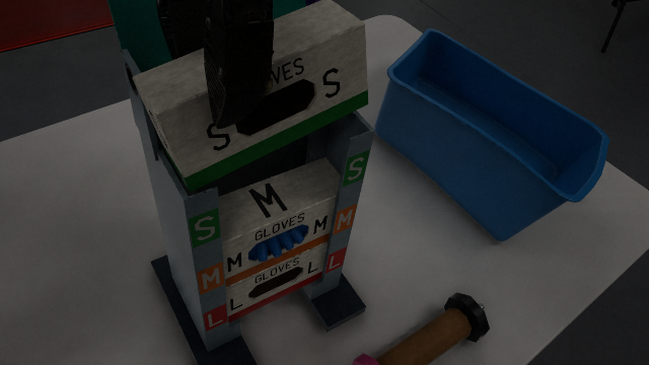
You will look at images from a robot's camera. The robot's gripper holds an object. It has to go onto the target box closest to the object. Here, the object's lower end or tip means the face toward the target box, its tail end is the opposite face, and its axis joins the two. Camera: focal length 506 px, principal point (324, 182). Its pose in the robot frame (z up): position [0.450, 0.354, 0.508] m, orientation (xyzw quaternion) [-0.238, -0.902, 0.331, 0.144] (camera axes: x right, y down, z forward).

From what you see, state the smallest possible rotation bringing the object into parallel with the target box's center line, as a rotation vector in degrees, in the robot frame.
[-6, -10, 0]
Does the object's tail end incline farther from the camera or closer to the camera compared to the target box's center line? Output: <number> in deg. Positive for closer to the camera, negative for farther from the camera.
-1
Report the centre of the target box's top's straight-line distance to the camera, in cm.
41.7 cm
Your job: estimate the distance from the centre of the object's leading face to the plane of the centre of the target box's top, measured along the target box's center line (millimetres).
77.2 mm
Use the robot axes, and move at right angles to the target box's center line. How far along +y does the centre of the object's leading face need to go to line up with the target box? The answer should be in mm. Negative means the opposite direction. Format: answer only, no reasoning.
0.6
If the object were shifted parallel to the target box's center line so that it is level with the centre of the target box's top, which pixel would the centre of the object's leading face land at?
(268, 199)
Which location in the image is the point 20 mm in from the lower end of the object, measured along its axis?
(265, 107)
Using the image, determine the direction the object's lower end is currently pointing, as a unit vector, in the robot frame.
[-0.16, 0.11, -0.98]
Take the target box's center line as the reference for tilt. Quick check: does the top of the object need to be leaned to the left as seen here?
No.
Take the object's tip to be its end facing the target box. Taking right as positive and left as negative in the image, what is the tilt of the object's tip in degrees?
11°
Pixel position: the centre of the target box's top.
(267, 200)
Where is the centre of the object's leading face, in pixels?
(270, 129)
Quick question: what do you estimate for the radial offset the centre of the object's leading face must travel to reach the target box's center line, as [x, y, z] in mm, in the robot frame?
[0.5, 0.6, 0.0]
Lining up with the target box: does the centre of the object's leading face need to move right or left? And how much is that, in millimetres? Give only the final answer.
Left, 0.2 mm
